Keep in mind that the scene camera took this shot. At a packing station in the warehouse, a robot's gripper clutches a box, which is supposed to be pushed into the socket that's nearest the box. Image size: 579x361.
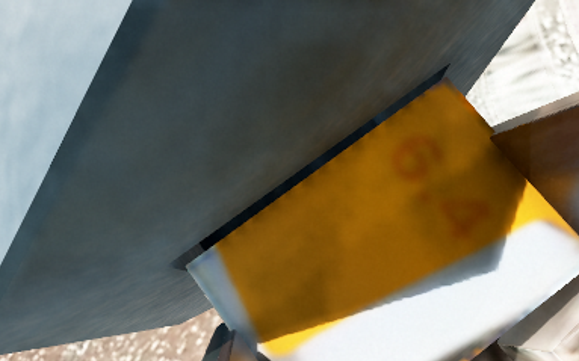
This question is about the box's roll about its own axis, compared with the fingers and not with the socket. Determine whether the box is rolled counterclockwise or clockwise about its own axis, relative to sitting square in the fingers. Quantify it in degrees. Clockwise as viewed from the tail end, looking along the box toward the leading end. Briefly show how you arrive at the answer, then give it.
Across its leading end, its midline runs from [213, 269] to [420, 117]
Square in the fingers, that would run from [211, 269] to [419, 119]
So it's rolled about 2° counterclockwise
So: Counterclockwise, 2 degrees
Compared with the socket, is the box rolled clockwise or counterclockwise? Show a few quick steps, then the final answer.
Across its leading end, its midline runs from [213, 269] to [420, 117]
Matched to the socket, that would run from [211, 269] to [418, 120]
So it's rolled about 2° counterclockwise
So: Counterclockwise
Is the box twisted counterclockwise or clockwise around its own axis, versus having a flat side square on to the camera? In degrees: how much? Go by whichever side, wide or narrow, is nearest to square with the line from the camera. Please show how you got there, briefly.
Across its leading end, its midline runs from [213, 269] to [420, 117]
Square to the camera, that would run from [221, 269] to [426, 106]
So it's rolled about 10° clockwise
So: Clockwise, 10 degrees
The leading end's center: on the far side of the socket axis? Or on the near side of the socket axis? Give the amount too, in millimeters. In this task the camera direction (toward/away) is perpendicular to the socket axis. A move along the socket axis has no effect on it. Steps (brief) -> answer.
Leading end at [319, 192], socket at [316, 192]
Gap along the axis ≈ 1.0 mm
Pushed straight in, it lands at [315, 187]
Its miss has a component of 3.7 px to the near side
Scale that way ≈ 1.4 px/mm
Offset = 3.7 / 1.4 = 2.6 mm
So: Near side, 2.6 mm
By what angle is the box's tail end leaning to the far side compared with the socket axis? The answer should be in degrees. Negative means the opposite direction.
+2
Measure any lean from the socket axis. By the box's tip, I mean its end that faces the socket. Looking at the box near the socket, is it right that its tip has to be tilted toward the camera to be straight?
No
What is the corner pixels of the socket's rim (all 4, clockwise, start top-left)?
[165, 266], [451, 62], [400, 151], [225, 280]
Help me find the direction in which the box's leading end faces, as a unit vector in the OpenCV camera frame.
[-0.60, -0.79, 0.11]
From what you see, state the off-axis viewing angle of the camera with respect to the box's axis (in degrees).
77 degrees
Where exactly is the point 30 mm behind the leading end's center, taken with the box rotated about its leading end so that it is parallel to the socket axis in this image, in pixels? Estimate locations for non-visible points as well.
[423, 321]
